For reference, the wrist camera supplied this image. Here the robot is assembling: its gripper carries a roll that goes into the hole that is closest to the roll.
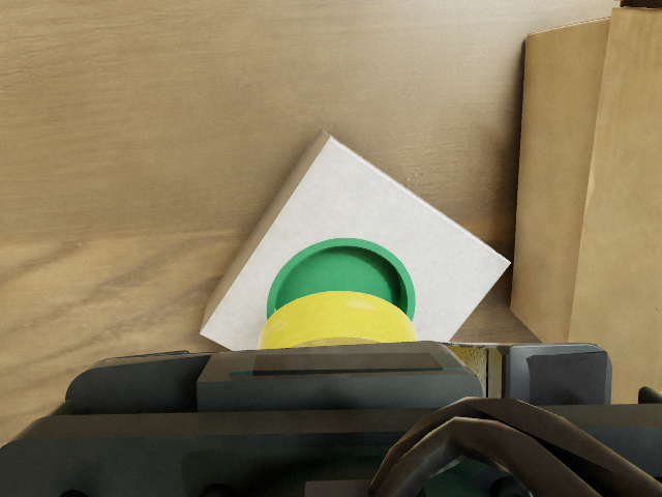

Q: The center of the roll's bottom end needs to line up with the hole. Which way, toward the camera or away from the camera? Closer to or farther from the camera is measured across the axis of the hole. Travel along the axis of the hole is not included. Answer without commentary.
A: away
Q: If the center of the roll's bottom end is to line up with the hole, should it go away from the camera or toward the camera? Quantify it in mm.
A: 4 mm away
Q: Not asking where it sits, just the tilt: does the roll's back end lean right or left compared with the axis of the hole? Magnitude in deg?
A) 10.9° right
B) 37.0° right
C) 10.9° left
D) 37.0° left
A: C
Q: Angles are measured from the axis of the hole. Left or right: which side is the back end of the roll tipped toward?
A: Left
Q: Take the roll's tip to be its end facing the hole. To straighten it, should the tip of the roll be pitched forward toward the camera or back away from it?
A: The tip should be pitched back away from the camera.
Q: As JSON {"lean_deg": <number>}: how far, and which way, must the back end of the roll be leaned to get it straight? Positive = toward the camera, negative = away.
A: {"lean_deg": 18.2}
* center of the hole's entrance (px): [342, 308]
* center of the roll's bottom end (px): [338, 346]
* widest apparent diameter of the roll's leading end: 158 px
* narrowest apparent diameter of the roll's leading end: 102 px
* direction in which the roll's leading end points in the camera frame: [-0.02, -0.63, 0.77]
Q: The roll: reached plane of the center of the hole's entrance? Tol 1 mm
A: no
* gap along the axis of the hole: 35 mm
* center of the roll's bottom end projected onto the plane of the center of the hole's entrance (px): [326, 304]
